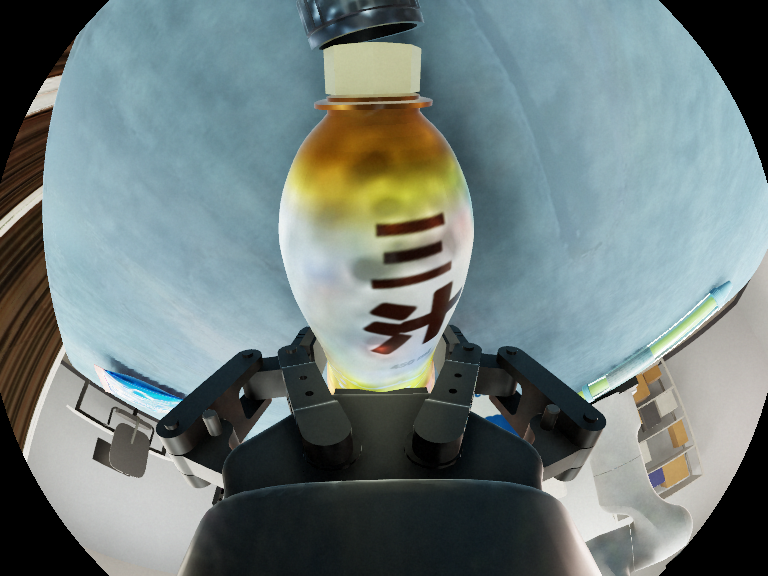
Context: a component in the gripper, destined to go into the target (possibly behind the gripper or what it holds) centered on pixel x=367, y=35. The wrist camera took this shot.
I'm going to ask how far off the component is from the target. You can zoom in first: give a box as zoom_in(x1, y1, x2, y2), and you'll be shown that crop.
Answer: zoom_in(220, 0, 590, 370)
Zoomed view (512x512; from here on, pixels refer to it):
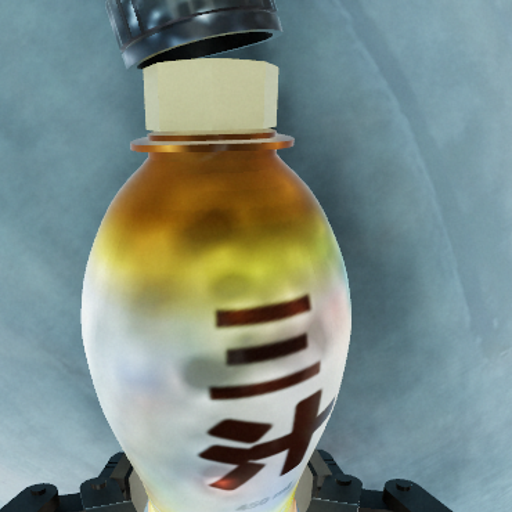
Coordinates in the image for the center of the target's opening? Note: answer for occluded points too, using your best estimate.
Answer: (204,48)
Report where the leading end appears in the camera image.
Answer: (210,64)
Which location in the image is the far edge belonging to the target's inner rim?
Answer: (206,55)
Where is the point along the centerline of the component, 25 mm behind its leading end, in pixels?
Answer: (212,181)
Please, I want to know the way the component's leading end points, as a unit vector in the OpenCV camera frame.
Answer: [0.00, -0.71, -0.70]
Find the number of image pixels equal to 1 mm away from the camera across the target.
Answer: 0.6
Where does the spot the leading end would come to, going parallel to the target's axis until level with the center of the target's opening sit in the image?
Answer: (205,47)
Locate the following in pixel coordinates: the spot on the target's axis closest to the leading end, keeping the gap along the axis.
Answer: (209,65)
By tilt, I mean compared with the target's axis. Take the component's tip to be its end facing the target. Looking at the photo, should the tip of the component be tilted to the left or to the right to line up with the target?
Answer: To the left.
